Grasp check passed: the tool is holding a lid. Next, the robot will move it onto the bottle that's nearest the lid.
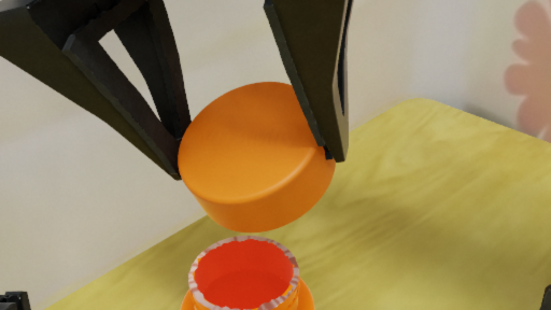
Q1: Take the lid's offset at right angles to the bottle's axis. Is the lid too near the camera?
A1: No

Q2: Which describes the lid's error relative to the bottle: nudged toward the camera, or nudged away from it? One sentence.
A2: It's nudged away from the camera.

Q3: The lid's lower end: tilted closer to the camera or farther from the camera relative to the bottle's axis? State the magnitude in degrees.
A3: farther, 16.8°

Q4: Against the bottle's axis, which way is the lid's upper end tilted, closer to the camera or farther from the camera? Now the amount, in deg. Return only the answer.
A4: closer, 16.8°

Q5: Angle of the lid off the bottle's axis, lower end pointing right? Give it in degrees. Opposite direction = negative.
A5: 17.8

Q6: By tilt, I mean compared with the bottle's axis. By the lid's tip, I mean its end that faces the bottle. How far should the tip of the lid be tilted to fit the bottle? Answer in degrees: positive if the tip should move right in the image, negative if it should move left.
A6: -17.8°

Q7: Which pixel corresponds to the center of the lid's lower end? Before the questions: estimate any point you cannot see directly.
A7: (265, 169)

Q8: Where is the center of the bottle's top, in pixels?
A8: (244, 271)

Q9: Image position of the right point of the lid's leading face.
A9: (335, 150)

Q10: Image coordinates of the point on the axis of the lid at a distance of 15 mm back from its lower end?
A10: (250, 143)

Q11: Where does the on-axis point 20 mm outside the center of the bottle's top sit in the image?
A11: (240, 229)

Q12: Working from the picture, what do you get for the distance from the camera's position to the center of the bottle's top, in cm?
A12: 21.3 cm

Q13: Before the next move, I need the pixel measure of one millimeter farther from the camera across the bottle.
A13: 2.0

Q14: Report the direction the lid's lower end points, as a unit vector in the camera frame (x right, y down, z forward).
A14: [0.32, 0.59, 0.74]

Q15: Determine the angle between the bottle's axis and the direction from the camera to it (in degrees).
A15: 45.6°

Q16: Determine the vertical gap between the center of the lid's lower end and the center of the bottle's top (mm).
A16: 36.3 mm

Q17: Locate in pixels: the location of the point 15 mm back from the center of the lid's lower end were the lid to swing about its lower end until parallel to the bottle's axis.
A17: (263, 132)

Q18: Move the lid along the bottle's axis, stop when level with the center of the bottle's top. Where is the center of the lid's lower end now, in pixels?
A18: (269, 247)
